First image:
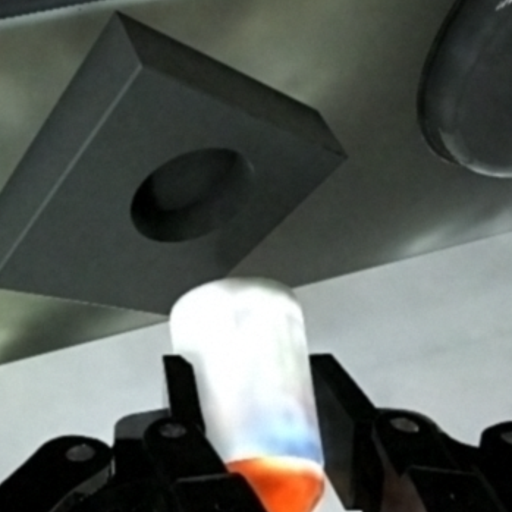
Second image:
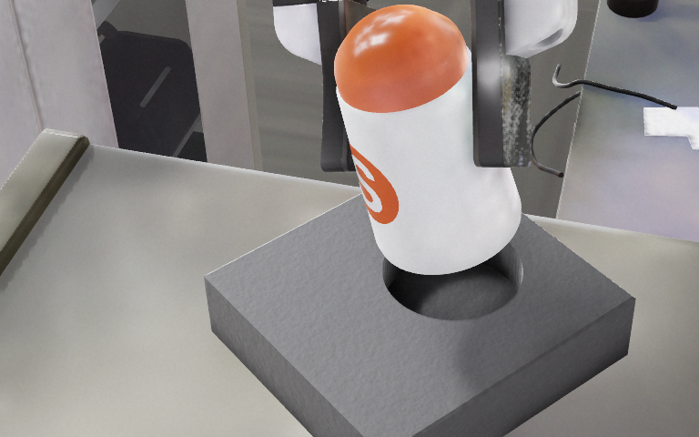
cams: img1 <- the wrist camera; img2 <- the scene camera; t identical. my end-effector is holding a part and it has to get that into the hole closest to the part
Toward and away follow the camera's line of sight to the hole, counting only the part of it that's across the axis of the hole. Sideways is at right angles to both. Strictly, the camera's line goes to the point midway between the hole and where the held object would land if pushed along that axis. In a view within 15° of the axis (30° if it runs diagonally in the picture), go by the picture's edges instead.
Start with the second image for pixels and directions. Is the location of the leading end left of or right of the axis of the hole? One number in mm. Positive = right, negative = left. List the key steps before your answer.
Leading end at (449, 224), hole at (452, 269)
Gap along the axis ≈ 29.4 mm
Pushed straight in, it lands at (447, 311)
Its miss has a component of 3.8 px left
Scale that way ≈ 3.93 px/mm
Offset = 3.8 / 3.93 = 1.0 mm
Answer: -1.0
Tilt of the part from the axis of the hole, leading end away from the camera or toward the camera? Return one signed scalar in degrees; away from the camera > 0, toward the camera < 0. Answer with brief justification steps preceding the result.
If it were straight, the part would be seen about 48° from end-on
It's seen about 50° from end-on
Its rear end leans 50 - 48 = 2° away from the camera, so its leading end points toward the camera
Answer: -2
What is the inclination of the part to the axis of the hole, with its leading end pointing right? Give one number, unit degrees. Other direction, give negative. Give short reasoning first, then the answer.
Leading end at (449, 224)
50 mm back along its center line: (397, 53)
If it were straight, that would be at (452, 50)
The difference has a component of 55.2 px left
At about 4.69 px/mm, that's 55.2 / 4.69 = 11.8 mm
Its rear end leans asin(11.8 / 50) = 14° that way, so its leading end points right
Answer: +14
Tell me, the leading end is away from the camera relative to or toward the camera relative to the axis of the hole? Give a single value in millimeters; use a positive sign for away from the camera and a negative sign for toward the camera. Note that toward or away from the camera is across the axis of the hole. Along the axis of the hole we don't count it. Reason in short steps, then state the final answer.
The second image: leading end at (449, 224), hole at (452, 269)
The first image: leading end at (233, 310), hole at (193, 198)
Let g be the gap along the axis, d the offset away from the second image's camera, and s the offset to the right in the second image
s ≈ -1.0 mm
In the second image it looks 10.5 mm out along the axis: 0.72 g + 0.7 d = 10.5
In the first image it looks 32.2 mm out along the axis: 0.78 g - 0.62 d + 0.07 s = 32.2
Solving: g = 29.3 mm, d = -15.2 mm
Answer: -15.2
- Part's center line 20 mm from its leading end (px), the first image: (243, 378)
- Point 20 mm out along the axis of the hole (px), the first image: (218, 252)
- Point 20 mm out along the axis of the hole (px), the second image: (453, 211)
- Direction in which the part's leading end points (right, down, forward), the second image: [0.27, 0.74, 0.62]
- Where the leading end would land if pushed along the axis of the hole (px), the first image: (198, 231)
